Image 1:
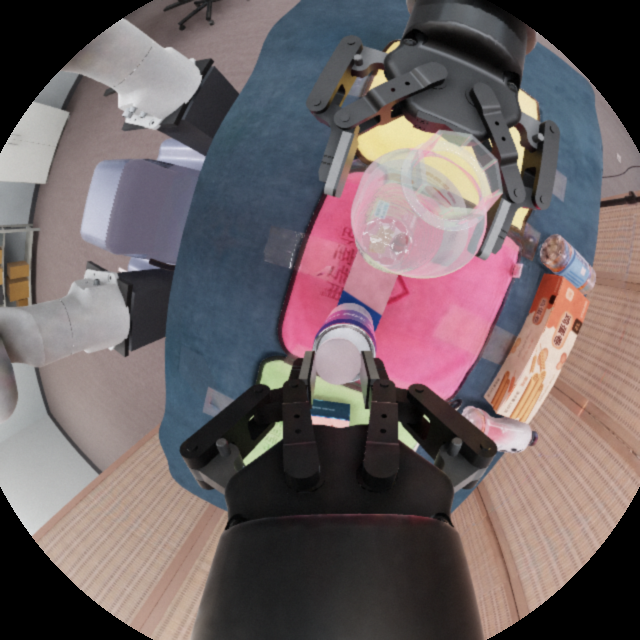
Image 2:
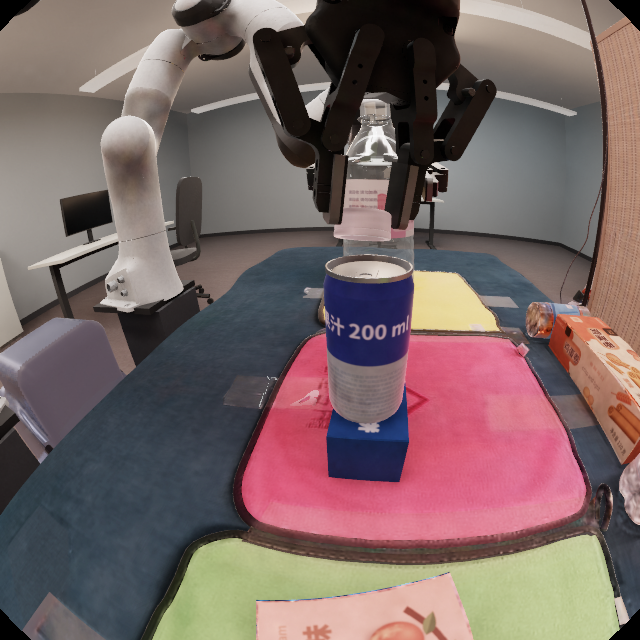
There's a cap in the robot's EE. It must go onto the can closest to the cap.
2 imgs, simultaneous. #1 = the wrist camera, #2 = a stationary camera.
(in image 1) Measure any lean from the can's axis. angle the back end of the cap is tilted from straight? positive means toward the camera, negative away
+15.6°
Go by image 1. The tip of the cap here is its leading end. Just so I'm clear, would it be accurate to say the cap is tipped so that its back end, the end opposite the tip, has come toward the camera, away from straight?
Yes
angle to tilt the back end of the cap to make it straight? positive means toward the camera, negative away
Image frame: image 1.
-15.6°
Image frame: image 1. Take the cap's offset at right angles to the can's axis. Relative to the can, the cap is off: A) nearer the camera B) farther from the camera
A
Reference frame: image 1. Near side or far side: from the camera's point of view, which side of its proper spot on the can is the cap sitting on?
Near side
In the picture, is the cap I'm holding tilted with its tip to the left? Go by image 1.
Yes
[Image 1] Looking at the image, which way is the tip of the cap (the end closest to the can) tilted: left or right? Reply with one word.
left
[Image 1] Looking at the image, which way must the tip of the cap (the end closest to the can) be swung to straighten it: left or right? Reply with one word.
right
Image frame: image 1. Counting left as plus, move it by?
-3.8 mm
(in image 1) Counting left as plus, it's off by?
3.8 mm
